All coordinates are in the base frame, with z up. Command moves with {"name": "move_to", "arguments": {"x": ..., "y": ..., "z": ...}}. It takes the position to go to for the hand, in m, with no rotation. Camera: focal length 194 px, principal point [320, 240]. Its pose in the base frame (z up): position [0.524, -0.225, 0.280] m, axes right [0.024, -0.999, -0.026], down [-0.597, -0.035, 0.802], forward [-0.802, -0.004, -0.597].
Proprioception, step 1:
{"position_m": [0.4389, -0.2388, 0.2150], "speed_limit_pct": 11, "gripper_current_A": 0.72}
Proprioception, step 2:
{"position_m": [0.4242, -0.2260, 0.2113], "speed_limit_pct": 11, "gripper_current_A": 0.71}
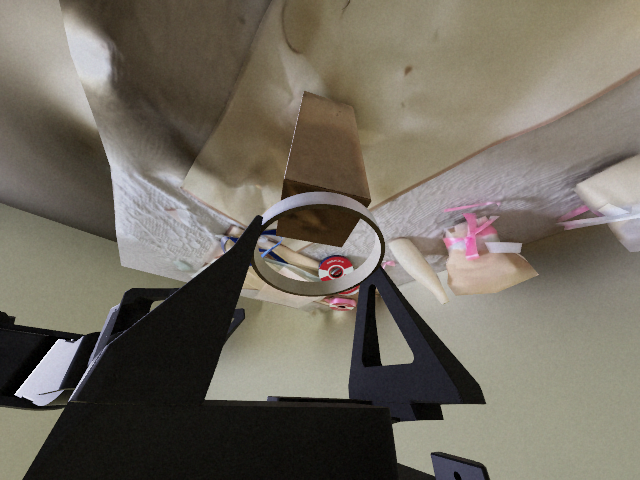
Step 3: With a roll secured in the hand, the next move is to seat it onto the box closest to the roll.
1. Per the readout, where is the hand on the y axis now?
-0.2260 m
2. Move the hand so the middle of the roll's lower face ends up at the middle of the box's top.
{"name": "move_to", "arguments": {"x": 0.4128, "y": -0.2257, "z": 0.1772}}
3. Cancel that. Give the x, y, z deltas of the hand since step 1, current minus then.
[-0.0147, 0.0128, -0.0037]
